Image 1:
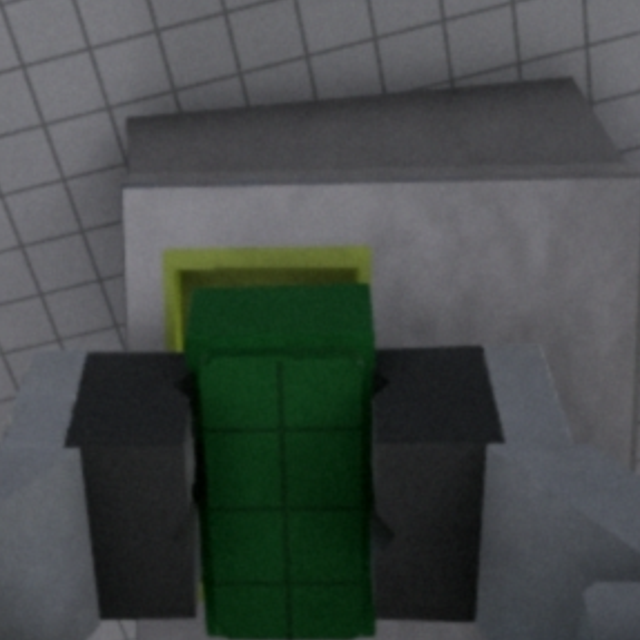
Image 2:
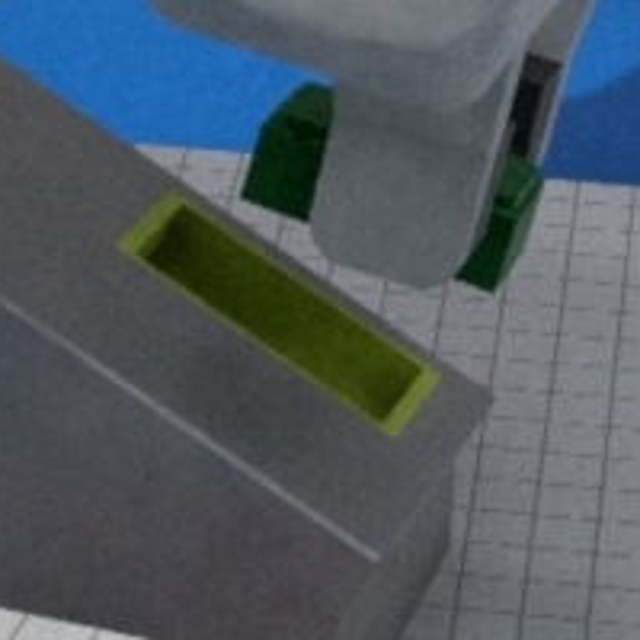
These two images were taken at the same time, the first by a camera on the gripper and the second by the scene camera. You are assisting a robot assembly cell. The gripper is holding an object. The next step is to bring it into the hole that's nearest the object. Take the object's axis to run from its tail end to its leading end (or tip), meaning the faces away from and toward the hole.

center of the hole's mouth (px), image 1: [268, 430]
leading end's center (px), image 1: [286, 438]
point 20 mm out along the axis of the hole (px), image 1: [265, 492]
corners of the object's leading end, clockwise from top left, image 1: [191, 287], [370, 282], [371, 574], [211, 574]
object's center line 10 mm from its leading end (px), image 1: [285, 498]
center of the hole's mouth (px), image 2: [280, 312]
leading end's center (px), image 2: [381, 225]
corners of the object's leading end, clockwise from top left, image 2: [273, 158], [523, 252], [493, 294], [237, 198]
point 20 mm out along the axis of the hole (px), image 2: [365, 182]
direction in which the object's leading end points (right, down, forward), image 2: [-0.27, 0.87, 0.40]
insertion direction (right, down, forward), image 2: [-0.49, 0.75, 0.44]
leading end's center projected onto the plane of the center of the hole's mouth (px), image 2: [307, 338]
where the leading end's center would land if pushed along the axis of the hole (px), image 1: [286, 389]
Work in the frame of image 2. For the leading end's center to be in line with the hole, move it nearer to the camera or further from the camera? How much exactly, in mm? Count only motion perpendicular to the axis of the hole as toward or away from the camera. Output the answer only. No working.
further, 2 mm
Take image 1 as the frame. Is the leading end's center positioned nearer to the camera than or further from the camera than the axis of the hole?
nearer
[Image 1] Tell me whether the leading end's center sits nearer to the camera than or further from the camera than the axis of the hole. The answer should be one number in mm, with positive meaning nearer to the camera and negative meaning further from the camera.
5
